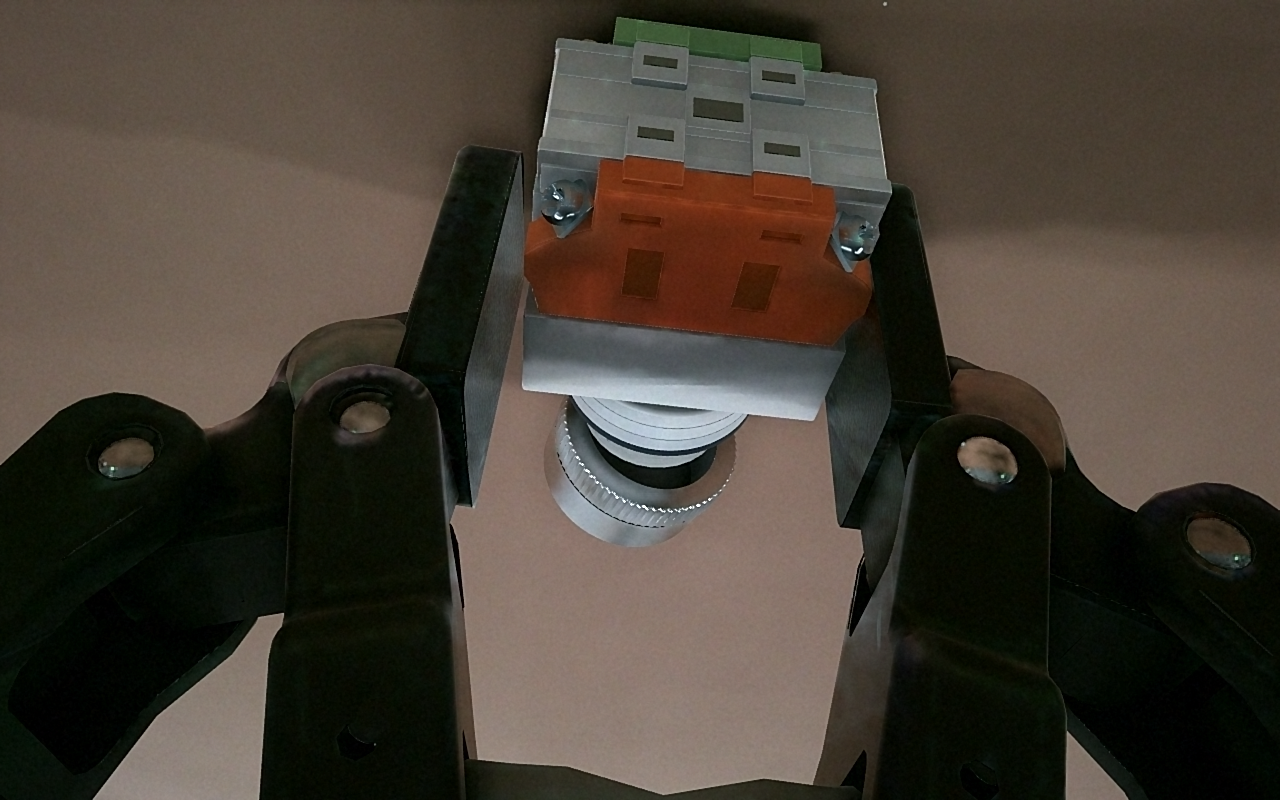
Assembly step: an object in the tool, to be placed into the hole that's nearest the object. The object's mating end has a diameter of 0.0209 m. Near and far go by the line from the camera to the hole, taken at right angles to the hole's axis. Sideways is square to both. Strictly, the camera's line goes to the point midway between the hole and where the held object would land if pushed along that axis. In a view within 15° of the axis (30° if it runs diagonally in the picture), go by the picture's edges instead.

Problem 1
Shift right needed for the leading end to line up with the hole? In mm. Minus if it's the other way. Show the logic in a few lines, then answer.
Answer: Leading end at [653, 409], hole at [653, 427]
Gap along the axis ≈ 4.4 mm
Pushed straight in, it lands at [642, 424]
Its miss has a component of 10.8 px left
Scale that way ≈ 6.51 px/mm
Offset = 10.8 / 6.51 = 1.7 mm
Answer: 1.7
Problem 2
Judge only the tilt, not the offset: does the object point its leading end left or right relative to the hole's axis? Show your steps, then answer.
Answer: Leading end at [653, 409]
50 mm back along its center line: [710, 147]
If it were straight, that would be at [814, 168]
The difference has a component of 96.8 px left
At about 9.21 px/mm, that's 96.8 / 9.21 = 10.5 mm
Its rear end leans asin(10.5 / 50) = 12° that way, so its leading end points right
Answer: Right
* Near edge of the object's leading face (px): [619, 460]
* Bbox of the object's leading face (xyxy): [583, 353, 722, 469]
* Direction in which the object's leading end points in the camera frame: [-0.11, 0.57, 0.81]
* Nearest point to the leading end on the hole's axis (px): [663, 412]
